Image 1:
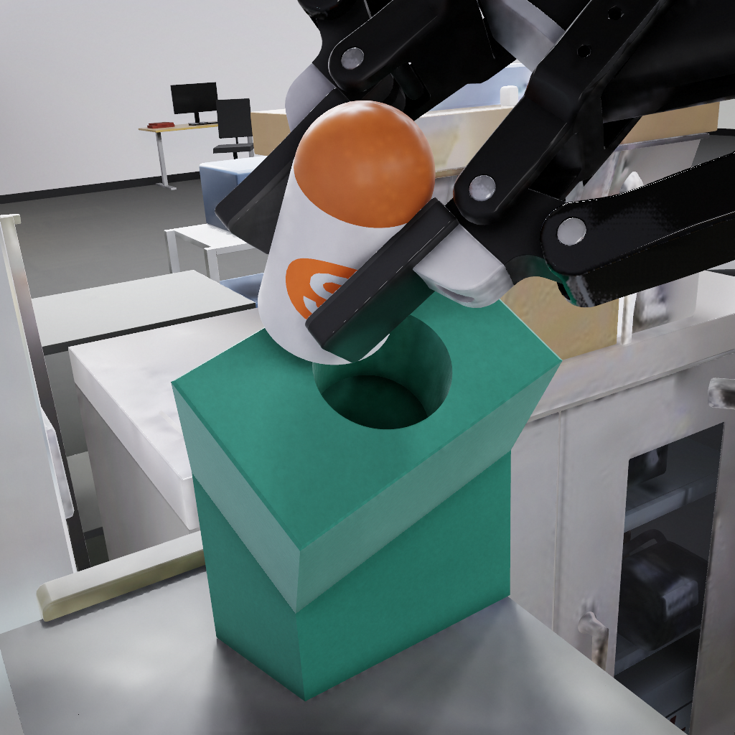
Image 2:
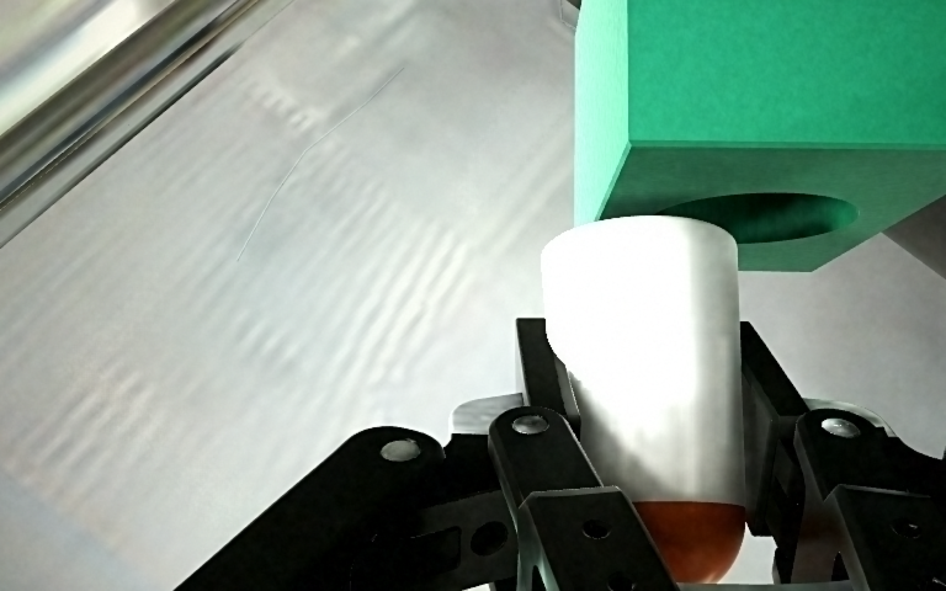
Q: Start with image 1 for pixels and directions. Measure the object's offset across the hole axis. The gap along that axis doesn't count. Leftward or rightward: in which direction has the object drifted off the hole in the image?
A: Leftward

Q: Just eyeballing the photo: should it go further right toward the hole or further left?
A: It should go further right.

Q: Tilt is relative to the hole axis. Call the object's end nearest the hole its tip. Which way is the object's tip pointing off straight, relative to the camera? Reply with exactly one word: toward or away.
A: toward

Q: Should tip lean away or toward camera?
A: away

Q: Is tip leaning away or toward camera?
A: toward

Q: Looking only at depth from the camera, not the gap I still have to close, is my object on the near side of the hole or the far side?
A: It's on the far side.

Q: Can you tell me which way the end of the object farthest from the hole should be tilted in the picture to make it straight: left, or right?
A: Left

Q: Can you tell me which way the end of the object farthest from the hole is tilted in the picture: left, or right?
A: Right

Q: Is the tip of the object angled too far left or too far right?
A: Too far left
